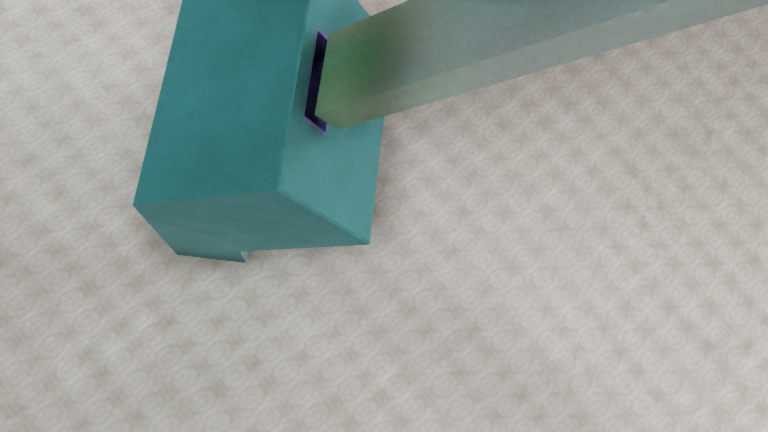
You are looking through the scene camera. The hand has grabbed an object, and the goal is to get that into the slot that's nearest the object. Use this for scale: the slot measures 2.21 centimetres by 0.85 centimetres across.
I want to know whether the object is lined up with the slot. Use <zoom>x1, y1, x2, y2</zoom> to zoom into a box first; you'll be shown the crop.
<zoom>210, 0, 610, 400</zoom>
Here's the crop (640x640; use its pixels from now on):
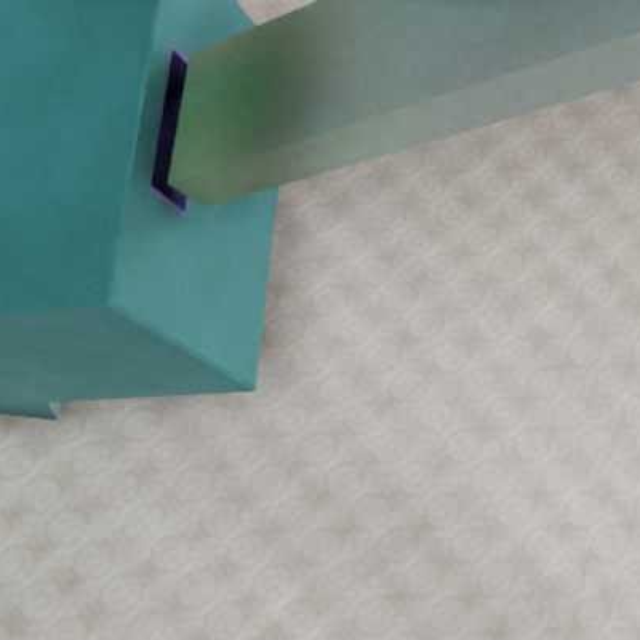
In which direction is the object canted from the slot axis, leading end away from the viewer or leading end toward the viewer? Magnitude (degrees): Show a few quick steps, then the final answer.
If it were straight, the object would be seen about 59° from end-on
It's seen about 51° from end-on
Its back end leans 59 - 51 = 8° toward the viewer, so its leading end points away from the viewer
=> Away, 8 degrees
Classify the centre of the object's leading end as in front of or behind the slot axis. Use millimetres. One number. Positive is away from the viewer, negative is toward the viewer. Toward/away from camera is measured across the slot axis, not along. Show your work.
Leading end at (196,130), slot at (178,130)
Gap along the axis ≈ 2.5 mm
Pushed straight in, it lands at (181,133)
Its miss has a component of 2.6 px away from the viewer
Scale that way ≈ 3.68 px/mm
Offset = 2.6 / 3.68 = 0.7 mm
=> 0.7
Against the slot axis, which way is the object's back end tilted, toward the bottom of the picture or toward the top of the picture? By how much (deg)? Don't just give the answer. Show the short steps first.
Leading end at (196,130)
50 mm back along its center line: (515,17)
If it were straight, that would be at (541,61)
The difference has a component of 47.6 px toward the top of the picture
At about 8.73 px/mm, that's 47.6 / 8.73 = 5.5 mm
Its back end leans asin(5.5 / 50) = 6° that way, so its leading end points toward the bottom of the picture
=> Up, 6 degrees
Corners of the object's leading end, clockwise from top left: (188,53), (223,81), (204,207), (167,183)
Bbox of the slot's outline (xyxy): [151, 48, 203, 211]
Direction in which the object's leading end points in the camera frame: [-0.78, 0.13, 0.61]
